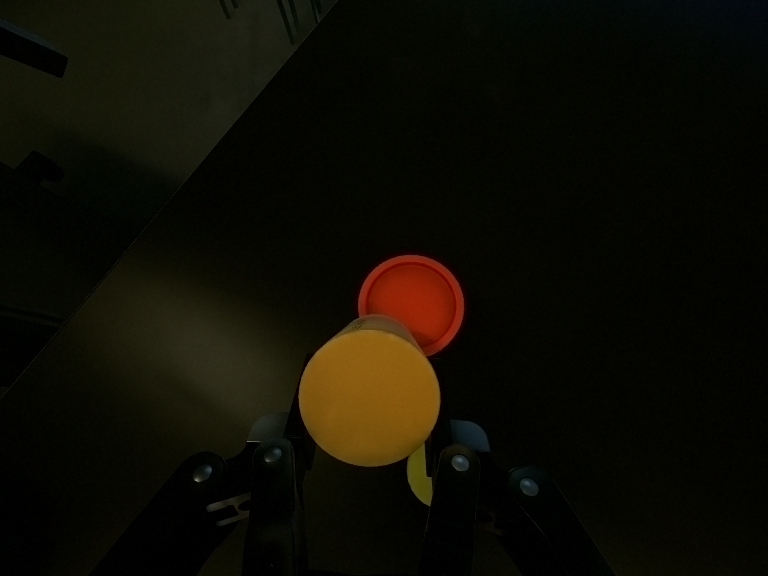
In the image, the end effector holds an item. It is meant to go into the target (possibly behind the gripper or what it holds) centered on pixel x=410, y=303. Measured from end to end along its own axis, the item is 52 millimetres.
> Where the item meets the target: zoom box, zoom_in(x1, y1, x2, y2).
zoom_in(210, 190, 530, 510)
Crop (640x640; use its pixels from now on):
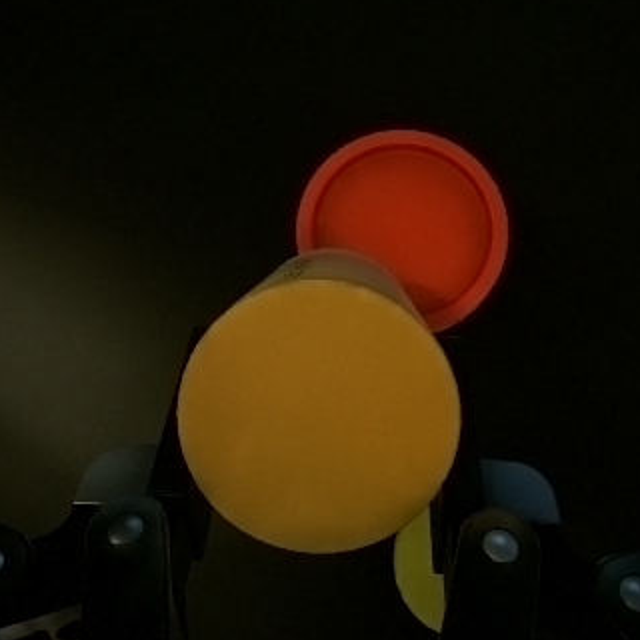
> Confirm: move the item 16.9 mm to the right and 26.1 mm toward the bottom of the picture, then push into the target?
Not yet. That move goes the wrong way. Swing the item's back end 24° toward the top of the picture, pivoting on its bottom. Shift the item 16.9 mm to the right and 26.1 mm toward the top of the picture. Then slide it straight in.
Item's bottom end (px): [331, 326]
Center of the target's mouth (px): [401, 226]
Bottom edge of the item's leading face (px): [332, 404]
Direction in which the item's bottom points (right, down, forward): [0.02, -0.11, 0.99]
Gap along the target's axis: 8.1 mm
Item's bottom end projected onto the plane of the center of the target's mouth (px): [334, 331]
